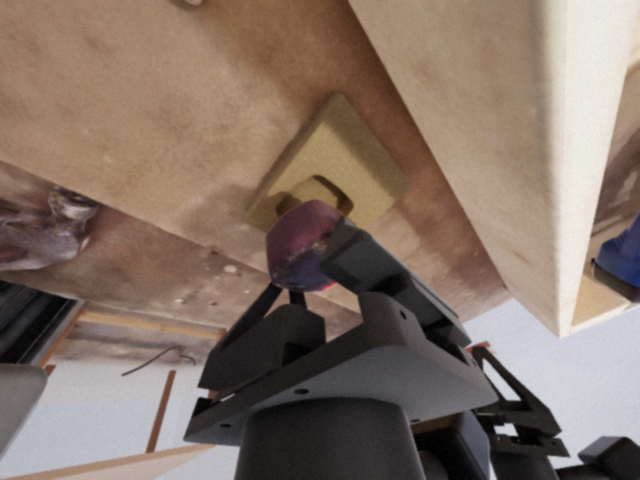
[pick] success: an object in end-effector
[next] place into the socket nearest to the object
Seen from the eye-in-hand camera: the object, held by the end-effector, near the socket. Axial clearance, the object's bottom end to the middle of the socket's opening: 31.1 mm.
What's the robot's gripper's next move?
Swing the object's back end 7.8 deg towards the camera, pivoting on its leading end. Shift the object 0.93 cm right and 0.35 cm away from the camera. Then push it straight in.

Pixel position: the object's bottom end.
(311, 233)

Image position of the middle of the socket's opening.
(315, 212)

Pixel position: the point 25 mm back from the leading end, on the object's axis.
(319, 258)

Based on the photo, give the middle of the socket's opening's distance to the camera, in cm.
18.5 cm

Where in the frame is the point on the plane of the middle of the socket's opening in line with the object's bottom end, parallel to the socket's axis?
(305, 212)
